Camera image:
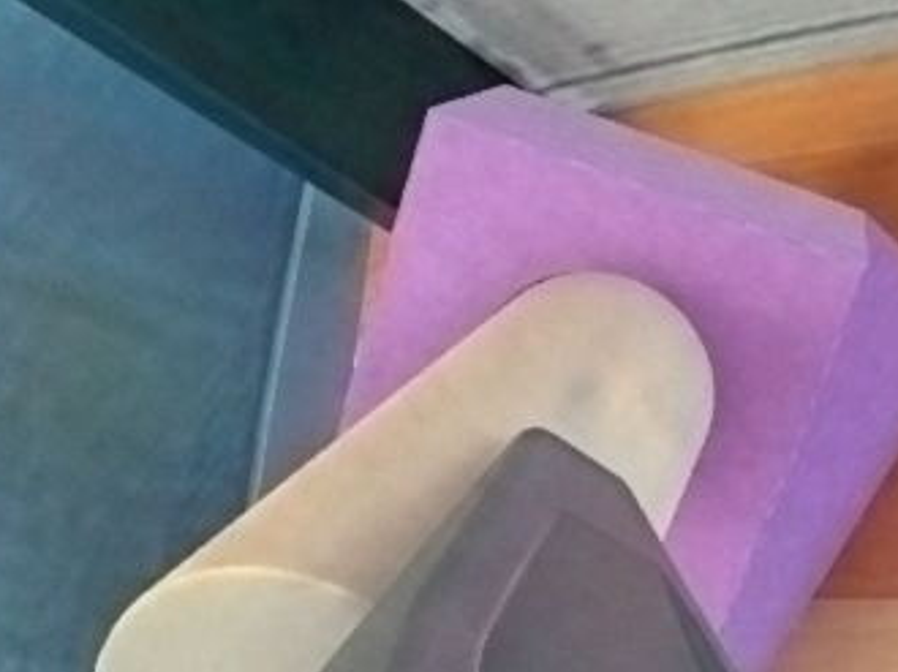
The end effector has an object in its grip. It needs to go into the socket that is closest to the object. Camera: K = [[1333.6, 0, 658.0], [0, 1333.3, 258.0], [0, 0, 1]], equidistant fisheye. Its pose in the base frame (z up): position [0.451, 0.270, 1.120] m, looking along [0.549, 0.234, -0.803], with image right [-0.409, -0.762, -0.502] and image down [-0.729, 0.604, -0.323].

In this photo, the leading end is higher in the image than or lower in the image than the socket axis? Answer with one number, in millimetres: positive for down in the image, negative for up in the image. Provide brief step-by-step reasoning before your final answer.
Leading end at (595, 388), socket at (587, 391)
Gap along the axis ≈ 2.0 mm
Pushed straight in, it lands at (598, 383)
Its miss has a component of 8.2 px up in the image
Scale that way ≈ 7.71 px/mm
Offset = 8.2 / 7.71 = 1.1 mm
So: -1.1
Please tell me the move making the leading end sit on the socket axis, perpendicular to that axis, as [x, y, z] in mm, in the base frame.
[0.0, 1.7, 0.0]
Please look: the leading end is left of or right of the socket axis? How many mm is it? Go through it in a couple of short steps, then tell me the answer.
Leading end at (595, 388), socket at (587, 391)
Gap along the axis ≈ 2.0 mm
Pushed straight in, it lands at (598, 383)
Its miss has a component of 10.7 px right
Scale that way ≈ 7.96 px/mm
Offset = 10.7 / 7.96 = 1.3 mm
So: right, 1.3 mm
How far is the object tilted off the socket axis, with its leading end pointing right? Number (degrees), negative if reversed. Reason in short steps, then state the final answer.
Leading end at (595, 388)
10 mm back along its center line: (577, 412)
If it were straight, that would be at (579, 414)
The difference has a component of 1.9 px left
At about 8.55 px/mm, that's 1.9 / 8.55 = 0.2 mm
Its tail end leans asin(0.2 / 10) = 1° that way, so its leading end points right
So: 1
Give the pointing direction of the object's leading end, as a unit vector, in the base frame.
[0.60, 0.00, -0.80]
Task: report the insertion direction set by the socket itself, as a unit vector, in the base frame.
[0.62, 0.00, -0.78]
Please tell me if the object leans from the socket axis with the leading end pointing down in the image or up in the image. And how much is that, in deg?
down, 1°
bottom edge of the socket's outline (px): (589, 504)
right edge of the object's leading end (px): (714, 394)
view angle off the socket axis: 21°
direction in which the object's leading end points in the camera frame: [0.16, -0.18, 0.97]
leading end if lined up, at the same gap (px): (584, 396)
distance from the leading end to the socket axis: 1.7 mm
